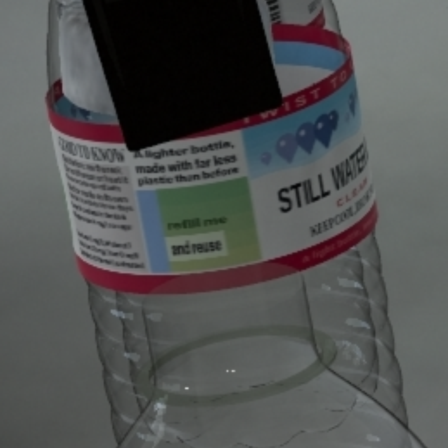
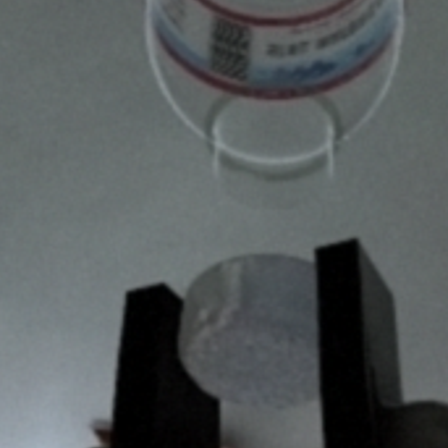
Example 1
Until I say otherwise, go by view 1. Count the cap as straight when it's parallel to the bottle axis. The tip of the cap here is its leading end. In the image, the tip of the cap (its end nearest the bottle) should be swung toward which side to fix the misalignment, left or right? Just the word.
right
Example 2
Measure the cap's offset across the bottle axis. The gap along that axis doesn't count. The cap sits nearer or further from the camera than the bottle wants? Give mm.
Further, 1.1 mm.
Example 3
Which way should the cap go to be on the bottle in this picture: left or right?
right
